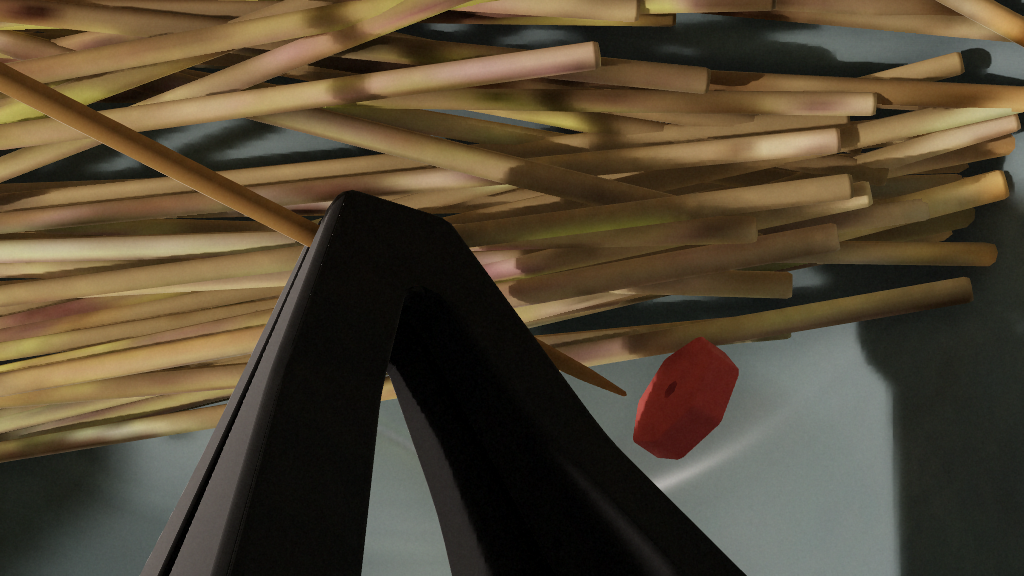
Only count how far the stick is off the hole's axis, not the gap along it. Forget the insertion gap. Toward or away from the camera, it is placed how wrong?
Too far away from the camera
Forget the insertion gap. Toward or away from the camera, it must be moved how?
Toward the camera
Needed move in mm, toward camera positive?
2.9 mm
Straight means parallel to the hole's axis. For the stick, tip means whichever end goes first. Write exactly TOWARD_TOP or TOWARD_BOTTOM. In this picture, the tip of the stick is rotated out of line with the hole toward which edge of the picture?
TOWARD_TOP
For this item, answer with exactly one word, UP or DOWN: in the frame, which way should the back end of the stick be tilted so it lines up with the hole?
UP
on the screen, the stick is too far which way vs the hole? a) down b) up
a
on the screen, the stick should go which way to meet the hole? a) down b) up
b
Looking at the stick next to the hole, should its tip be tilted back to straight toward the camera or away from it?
Its tip should be tilted back toward the camera.
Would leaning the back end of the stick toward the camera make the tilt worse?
Yes
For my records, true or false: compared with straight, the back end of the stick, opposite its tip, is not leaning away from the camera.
True
